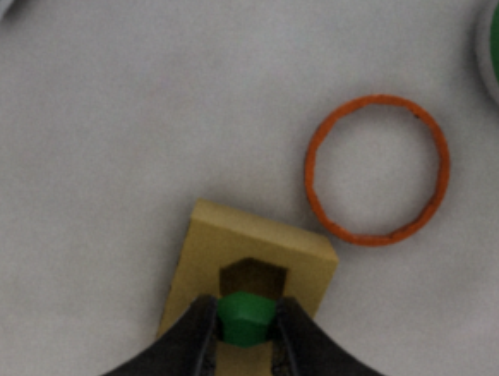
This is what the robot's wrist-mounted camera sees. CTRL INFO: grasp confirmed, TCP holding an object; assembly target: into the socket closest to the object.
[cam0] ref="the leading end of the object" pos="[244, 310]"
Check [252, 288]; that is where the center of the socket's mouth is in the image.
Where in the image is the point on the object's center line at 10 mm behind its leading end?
[244, 328]
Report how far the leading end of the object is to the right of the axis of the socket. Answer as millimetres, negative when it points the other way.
-2.5
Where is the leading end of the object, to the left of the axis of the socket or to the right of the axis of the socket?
left
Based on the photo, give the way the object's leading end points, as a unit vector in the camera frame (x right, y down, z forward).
[0.01, -0.22, 0.97]
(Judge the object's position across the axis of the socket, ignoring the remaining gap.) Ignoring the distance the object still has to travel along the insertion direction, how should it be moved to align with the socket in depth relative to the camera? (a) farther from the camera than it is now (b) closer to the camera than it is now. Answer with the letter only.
b
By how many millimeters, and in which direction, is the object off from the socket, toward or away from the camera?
5.6 mm away from the camera
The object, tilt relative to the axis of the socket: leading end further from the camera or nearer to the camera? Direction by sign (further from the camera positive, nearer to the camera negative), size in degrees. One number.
1
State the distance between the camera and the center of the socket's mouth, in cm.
13.2 cm
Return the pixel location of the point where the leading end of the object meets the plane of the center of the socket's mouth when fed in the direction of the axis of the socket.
[244, 304]
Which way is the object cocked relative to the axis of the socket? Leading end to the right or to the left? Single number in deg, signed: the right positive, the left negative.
1
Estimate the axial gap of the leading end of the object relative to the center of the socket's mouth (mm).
3.7
